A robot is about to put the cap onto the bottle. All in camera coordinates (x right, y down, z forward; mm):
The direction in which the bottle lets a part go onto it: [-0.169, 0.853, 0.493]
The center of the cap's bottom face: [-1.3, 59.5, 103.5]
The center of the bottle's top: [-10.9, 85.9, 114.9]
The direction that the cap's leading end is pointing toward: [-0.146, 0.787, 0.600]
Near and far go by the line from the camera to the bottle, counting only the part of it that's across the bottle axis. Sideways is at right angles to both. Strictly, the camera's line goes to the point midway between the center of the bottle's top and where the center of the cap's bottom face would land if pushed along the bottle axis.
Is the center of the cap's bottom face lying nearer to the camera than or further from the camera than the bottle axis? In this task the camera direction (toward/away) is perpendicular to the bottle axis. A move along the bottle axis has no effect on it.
Further
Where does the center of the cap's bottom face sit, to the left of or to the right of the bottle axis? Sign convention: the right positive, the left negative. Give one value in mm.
3.8
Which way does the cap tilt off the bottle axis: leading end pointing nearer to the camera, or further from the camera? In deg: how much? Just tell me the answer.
7° further
